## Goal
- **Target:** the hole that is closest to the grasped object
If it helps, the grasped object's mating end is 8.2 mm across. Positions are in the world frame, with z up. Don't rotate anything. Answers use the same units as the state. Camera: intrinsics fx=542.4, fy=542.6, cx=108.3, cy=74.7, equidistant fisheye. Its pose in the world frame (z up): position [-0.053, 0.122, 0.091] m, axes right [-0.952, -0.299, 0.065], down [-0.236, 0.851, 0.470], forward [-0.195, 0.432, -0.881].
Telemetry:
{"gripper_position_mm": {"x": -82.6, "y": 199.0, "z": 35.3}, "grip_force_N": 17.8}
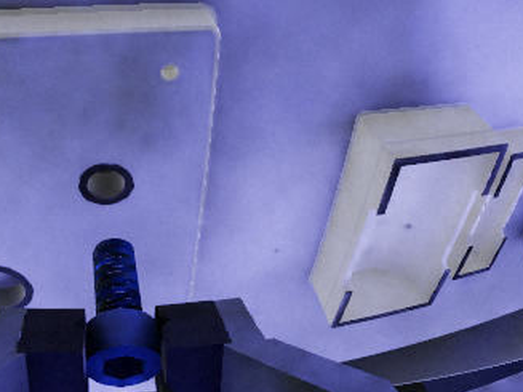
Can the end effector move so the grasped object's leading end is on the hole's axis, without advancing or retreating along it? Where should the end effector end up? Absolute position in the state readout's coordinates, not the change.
{"x": -83.1, "y": 200.7, "z": 35.3}
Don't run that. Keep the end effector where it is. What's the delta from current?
{"x": 0.0, "y": 0.0, "z": 0.0}
